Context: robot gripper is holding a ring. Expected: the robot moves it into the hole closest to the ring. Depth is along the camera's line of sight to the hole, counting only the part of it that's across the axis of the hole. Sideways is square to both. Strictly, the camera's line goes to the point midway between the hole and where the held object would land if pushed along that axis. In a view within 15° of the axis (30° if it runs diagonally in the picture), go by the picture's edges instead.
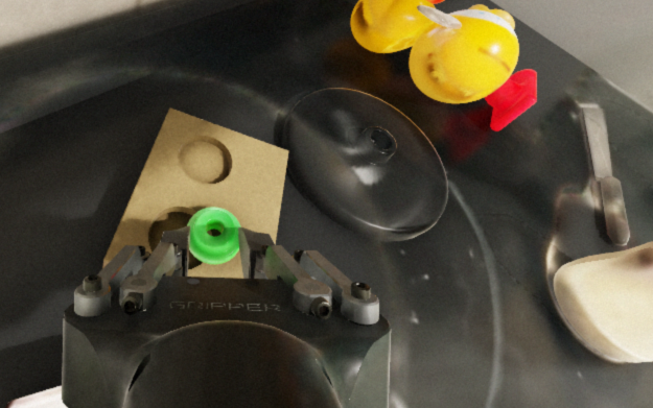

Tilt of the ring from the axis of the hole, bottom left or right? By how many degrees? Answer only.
Right, 12°

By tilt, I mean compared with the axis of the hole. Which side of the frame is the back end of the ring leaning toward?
Left

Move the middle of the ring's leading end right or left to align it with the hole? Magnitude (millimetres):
Left, 16.5 mm

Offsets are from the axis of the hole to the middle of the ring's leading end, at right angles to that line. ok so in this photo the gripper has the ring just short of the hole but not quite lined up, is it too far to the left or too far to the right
too far to the right
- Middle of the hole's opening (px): (180, 236)
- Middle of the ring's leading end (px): (213, 236)
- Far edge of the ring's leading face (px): (226, 214)
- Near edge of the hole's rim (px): (163, 264)
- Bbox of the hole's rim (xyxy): [148, 206, 212, 270]
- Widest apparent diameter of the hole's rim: 66 px
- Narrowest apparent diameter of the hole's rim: 62 px
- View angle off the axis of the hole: 23°
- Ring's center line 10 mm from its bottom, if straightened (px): (218, 230)
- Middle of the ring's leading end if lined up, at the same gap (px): (182, 233)
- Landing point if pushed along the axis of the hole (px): (211, 240)
